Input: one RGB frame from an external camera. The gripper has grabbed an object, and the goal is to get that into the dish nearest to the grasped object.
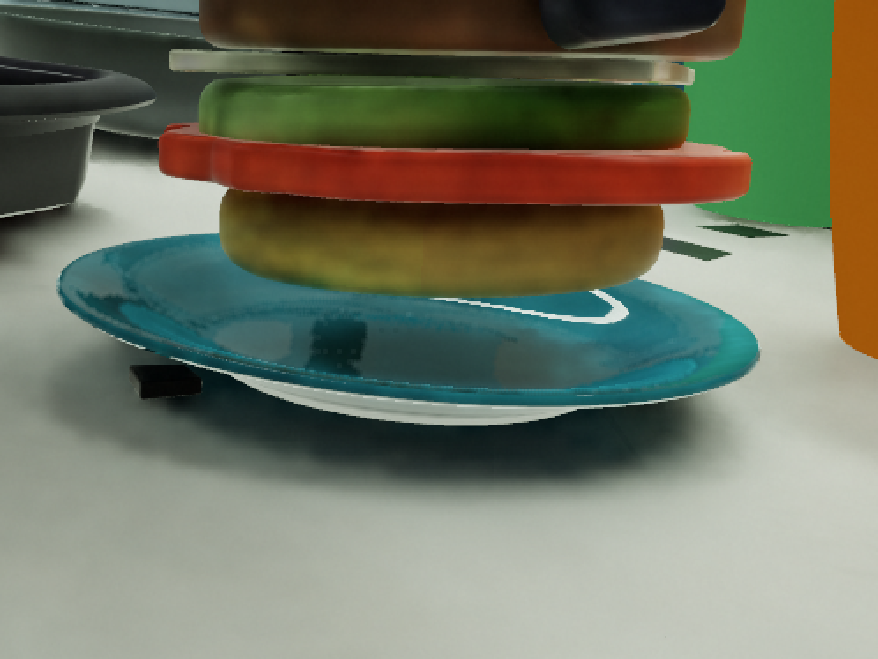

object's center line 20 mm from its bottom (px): (444, 124)
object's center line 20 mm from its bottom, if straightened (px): (455, 125)
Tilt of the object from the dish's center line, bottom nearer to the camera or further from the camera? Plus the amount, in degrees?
2° nearer
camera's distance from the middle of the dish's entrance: 18.7 cm
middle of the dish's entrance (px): (413, 295)
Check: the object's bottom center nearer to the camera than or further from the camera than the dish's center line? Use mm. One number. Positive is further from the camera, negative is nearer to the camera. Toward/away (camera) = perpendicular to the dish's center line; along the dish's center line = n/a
-2
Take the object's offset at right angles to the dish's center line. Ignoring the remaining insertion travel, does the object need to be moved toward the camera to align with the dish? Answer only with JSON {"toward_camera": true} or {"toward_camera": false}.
{"toward_camera": false}
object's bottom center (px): (441, 268)
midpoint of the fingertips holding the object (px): (486, 131)
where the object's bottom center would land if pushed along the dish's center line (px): (438, 301)
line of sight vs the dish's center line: 78°
